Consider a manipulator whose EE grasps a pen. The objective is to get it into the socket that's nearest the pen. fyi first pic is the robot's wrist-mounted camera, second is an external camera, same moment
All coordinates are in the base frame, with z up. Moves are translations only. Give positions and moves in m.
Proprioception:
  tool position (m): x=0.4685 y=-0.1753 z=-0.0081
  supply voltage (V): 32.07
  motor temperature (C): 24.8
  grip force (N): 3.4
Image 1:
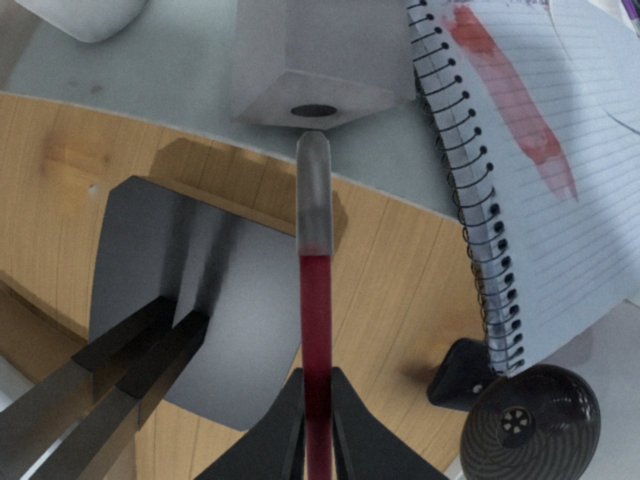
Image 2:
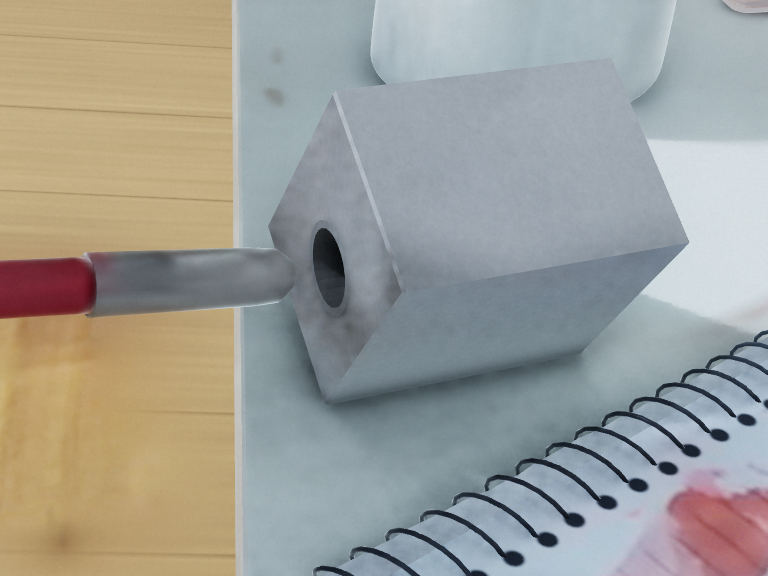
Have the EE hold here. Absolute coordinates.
x=0.4685 y=-0.1753 z=-0.0081
